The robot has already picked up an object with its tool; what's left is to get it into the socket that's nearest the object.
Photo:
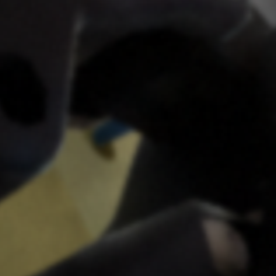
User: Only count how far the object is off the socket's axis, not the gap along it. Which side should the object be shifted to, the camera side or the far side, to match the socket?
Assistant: The far side, 6.0 mm.
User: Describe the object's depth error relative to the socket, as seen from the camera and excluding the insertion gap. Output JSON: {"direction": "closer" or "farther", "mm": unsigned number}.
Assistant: {"direction": "closer", "mm": 6.0}
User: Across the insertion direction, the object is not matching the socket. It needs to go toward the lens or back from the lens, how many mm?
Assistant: Back from the lens, 6.0 mm.
